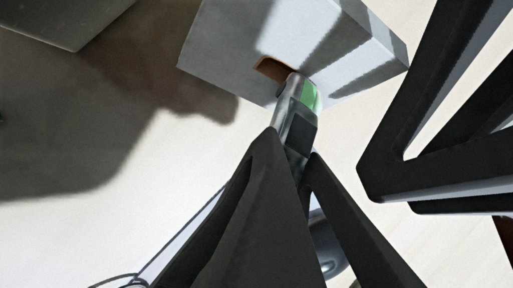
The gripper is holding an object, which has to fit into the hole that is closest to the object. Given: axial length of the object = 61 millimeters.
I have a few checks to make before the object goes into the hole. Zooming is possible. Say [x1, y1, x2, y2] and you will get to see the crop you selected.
[220, 40, 380, 200]
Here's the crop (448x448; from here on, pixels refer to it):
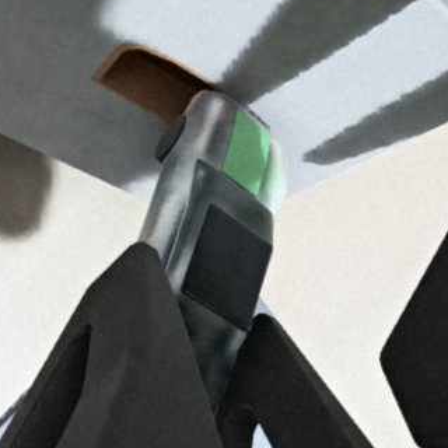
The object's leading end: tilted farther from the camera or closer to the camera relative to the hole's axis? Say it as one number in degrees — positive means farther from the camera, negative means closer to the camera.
2
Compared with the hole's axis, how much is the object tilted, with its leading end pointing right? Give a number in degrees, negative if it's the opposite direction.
12
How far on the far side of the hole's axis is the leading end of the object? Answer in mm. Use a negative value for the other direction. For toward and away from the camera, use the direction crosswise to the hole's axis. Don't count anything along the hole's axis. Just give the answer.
3.8
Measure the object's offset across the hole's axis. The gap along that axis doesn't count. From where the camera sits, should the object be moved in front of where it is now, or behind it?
in front
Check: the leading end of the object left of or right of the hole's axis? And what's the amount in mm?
Right, 13.1 mm
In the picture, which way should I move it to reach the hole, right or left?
left
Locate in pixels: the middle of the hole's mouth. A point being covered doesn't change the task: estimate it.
[172, 94]
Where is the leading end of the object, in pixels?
[243, 117]
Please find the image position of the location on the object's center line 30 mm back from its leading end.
[197, 256]
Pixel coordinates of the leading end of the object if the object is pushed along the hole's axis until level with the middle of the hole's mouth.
[244, 111]
